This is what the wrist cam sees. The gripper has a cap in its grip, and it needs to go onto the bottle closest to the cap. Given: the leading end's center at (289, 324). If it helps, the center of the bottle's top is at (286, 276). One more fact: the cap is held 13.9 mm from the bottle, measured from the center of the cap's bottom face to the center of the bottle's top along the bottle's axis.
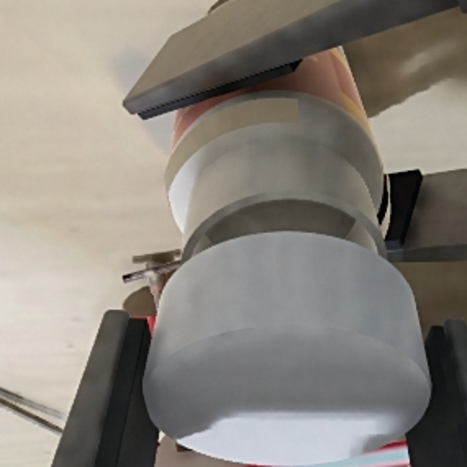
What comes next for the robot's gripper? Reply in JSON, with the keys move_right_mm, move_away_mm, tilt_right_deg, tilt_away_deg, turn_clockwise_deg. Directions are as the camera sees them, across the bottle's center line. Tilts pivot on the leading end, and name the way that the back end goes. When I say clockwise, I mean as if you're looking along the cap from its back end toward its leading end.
{"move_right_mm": 0.5, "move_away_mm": -0.4, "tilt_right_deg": 5, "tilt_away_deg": -3, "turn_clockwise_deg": 0}
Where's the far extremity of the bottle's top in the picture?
(293, 340)
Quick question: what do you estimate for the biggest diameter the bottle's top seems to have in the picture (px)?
208 px
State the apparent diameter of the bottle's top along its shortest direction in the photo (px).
149 px
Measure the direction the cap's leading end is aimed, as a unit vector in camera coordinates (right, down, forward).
[-0.04, -0.75, 0.66]
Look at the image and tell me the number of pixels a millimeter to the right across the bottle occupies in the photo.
4.4
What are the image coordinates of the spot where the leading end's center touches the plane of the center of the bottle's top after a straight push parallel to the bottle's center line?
(284, 277)
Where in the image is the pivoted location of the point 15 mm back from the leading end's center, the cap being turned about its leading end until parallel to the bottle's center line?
(295, 385)
